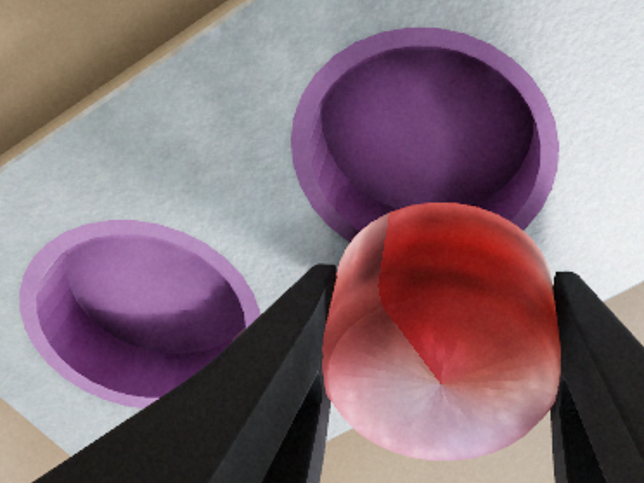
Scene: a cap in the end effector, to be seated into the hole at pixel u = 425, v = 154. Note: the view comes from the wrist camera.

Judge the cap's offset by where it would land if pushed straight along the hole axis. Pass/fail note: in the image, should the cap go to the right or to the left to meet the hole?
To the left
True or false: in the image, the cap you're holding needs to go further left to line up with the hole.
True
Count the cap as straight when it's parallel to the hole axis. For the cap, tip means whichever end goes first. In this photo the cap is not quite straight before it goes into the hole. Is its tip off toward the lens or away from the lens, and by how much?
Toward the lens, 3°
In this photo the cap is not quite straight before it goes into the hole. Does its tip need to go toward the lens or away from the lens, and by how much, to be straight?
Away from the lens, 3°
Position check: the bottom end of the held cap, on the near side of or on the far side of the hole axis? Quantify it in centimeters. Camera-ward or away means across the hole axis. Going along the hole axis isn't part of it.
2.05 cm to the far side
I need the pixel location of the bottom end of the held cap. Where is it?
(444, 292)
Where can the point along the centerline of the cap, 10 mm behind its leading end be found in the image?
(443, 342)
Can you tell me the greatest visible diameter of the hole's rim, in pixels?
231
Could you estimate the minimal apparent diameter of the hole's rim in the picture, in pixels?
203
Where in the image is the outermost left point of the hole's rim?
(307, 150)
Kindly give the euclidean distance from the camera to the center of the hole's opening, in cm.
11.3 cm
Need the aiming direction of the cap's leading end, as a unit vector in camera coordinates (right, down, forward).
[0.00, -0.46, 0.89]
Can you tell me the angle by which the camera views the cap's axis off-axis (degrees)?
42
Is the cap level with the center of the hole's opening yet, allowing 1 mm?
no
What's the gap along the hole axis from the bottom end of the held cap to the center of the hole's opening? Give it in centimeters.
0.48 cm
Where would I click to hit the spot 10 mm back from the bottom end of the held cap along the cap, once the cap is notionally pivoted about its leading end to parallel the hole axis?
(443, 339)
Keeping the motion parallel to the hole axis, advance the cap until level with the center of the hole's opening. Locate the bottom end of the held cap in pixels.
(445, 272)
